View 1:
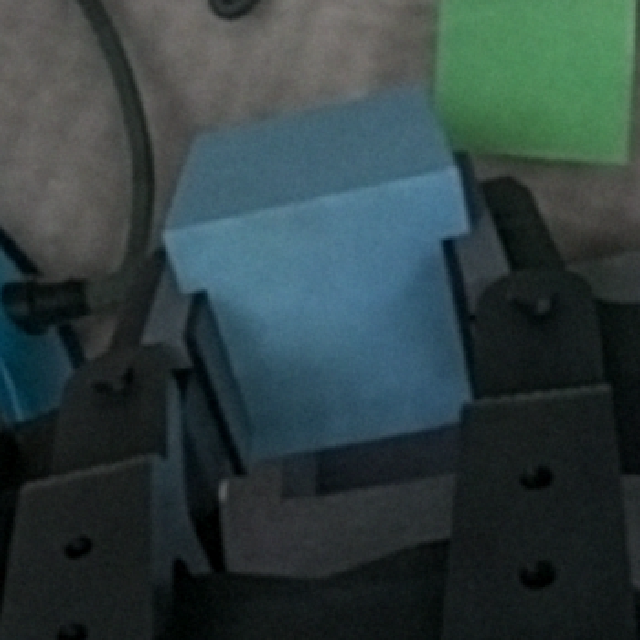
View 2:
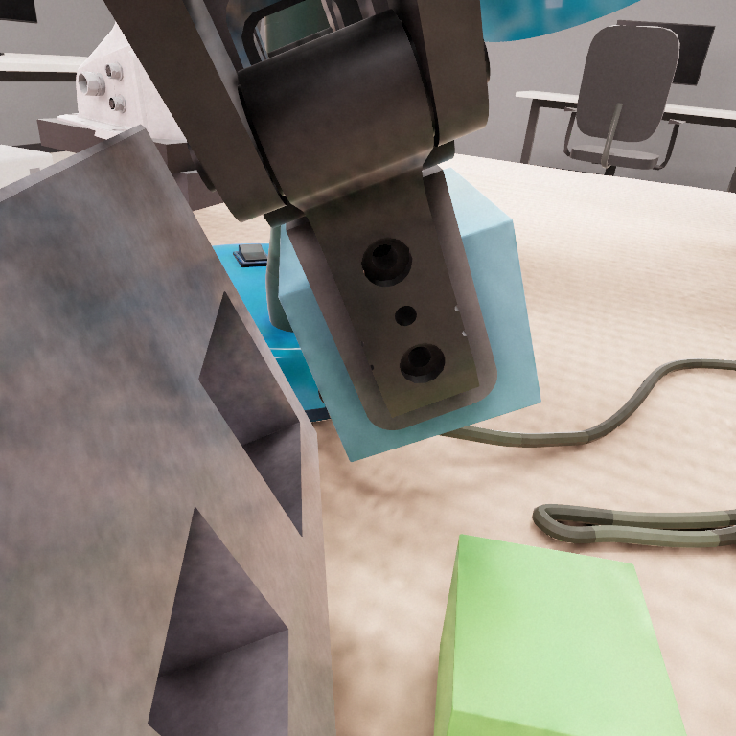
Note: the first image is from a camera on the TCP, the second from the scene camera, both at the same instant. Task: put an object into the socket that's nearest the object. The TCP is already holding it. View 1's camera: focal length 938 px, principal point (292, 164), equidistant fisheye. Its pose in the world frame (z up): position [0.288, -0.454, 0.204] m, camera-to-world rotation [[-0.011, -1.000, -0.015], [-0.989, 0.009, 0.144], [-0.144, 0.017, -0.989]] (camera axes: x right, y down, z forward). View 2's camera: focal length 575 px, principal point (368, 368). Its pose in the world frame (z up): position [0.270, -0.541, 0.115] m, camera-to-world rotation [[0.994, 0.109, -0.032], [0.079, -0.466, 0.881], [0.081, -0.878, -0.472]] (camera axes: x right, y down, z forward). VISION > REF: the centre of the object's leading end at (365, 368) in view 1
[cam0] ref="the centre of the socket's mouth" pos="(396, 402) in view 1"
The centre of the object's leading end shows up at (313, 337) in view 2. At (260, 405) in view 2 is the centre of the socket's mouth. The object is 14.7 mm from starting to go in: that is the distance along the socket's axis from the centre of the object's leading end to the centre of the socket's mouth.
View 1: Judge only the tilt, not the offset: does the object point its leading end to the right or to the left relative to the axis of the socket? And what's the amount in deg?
Left, 1°
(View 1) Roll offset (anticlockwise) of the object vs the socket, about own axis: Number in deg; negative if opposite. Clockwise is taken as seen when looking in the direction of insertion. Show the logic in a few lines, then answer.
Across its leading end, its midline runs from (250, 389) to (482, 344)
Matched to the socket, that would run from (250, 386) to (483, 346)
So it's rolled about 2° anticlockwise
Final answer: +2
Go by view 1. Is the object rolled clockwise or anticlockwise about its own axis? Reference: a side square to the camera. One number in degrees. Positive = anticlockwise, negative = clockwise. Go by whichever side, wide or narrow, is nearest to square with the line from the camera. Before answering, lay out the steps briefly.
Across its leading end, its midline runs from (250, 389) to (482, 344)
Square to the camera, that would run from (249, 395) to (480, 338)
So it's rolled about 5° clockwise
Final answer: -5
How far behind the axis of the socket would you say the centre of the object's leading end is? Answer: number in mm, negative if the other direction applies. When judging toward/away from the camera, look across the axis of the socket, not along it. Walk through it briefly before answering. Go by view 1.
View 1: leading end at (365, 368), socket at (396, 402)
View 2: leading end at (313, 337), socket at (260, 405)
Let g be the gap along the axis, d the offset away from view 1's camera, and s the offset to the right in view 1
s ≈ -3.3 mm
In view 1 it looks 6.1 mm out along the axis: 0.75 g + 0.66 d + 0.01 s = 6.1
In view 2 it looks -8.1 mm across the axis (down is positive): 0.81 d + 0.58 s = -8.1
Solving: g = 14.9 mm, d = -7.6 mm
Final answer: -7.6
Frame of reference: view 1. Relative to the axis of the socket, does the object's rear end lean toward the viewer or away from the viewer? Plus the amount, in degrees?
Away, 4°
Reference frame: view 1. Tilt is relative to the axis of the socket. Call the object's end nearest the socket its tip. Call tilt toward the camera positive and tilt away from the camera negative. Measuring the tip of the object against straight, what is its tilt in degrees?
+4°
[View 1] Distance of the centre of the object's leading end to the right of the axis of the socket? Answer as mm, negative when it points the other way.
-3.3
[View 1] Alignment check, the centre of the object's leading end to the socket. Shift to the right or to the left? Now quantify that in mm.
Right, 3.3 mm
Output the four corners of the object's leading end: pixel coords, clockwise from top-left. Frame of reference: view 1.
(255, 329), (465, 286), (502, 414), (242, 463)
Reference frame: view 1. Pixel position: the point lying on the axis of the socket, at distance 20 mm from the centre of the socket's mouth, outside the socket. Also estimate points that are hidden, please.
(372, 306)
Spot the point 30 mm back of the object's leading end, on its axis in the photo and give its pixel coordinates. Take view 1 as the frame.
(320, 186)
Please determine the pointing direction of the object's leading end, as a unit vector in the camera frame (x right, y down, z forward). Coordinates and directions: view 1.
[0.23, 0.90, 0.36]
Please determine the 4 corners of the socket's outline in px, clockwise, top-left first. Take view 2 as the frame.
(224, 289), (300, 422), (302, 538), (198, 379)
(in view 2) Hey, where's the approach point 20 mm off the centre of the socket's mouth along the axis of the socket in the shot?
(356, 366)
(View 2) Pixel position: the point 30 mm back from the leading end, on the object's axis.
(467, 285)
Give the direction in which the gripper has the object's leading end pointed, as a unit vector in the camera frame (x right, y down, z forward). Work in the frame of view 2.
[-0.95, 0.31, 0.06]
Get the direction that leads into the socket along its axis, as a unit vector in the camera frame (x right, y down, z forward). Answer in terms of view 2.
[-0.92, 0.38, 0.09]
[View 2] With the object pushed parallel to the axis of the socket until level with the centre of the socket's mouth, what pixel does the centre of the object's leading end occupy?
(242, 367)
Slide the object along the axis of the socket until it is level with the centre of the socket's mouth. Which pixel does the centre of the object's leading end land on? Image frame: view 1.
(384, 438)
